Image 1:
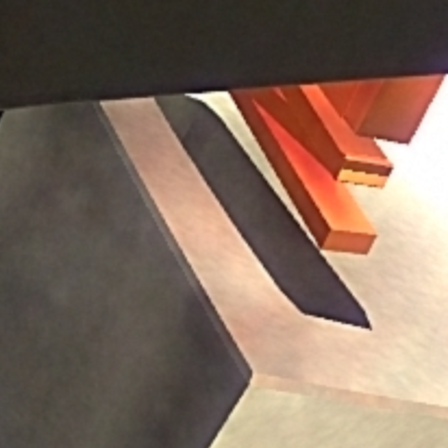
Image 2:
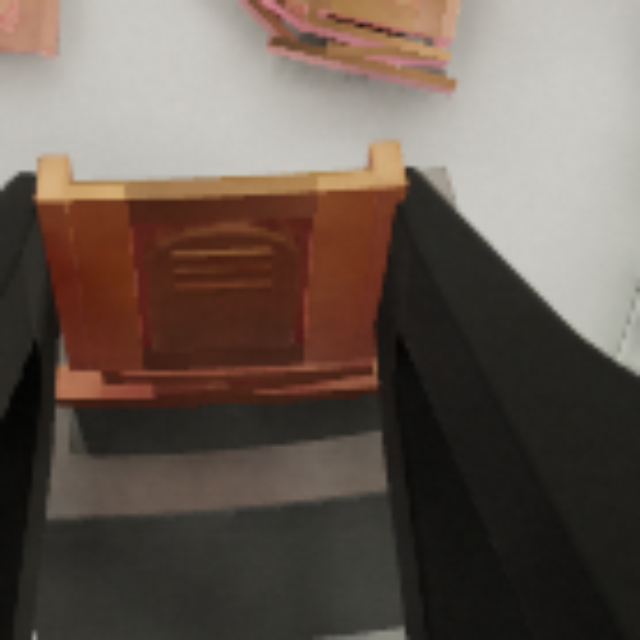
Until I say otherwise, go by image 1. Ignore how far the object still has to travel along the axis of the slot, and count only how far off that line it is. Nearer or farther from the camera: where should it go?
nearer
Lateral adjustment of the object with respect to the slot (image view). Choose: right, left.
Right
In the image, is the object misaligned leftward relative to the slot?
Yes
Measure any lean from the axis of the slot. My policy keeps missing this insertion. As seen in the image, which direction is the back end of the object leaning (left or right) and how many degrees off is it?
Left, 5 degrees
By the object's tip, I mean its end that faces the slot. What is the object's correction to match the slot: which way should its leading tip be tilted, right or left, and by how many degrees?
Left, 5 degrees
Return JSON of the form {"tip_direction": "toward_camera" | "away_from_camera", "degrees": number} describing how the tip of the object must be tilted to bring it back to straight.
{"tip_direction": "toward_camera", "degrees": 10}
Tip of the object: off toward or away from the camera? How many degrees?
Away, 10°
